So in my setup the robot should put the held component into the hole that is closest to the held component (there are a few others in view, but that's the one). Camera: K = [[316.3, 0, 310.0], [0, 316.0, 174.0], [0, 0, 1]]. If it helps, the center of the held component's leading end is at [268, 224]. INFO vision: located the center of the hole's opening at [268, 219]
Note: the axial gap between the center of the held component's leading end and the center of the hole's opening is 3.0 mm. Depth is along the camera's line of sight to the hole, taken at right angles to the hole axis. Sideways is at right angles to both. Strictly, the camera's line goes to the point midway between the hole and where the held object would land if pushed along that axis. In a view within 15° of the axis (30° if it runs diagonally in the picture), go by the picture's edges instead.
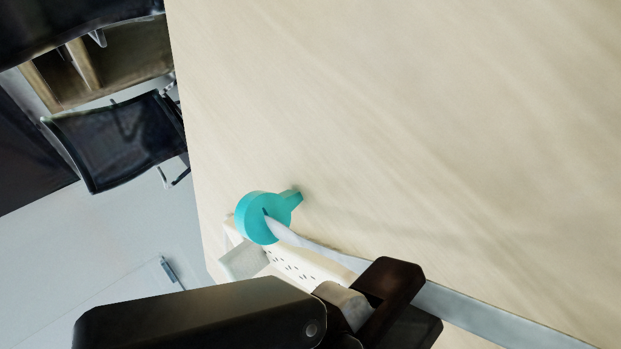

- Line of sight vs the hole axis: 29°
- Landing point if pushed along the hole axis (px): [266, 224]
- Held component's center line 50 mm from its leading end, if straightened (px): [300, 238]

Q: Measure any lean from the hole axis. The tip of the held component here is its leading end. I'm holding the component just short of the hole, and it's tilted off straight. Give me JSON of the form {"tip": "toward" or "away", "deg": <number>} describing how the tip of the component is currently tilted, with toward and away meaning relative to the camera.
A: {"tip": "away", "deg": 4}
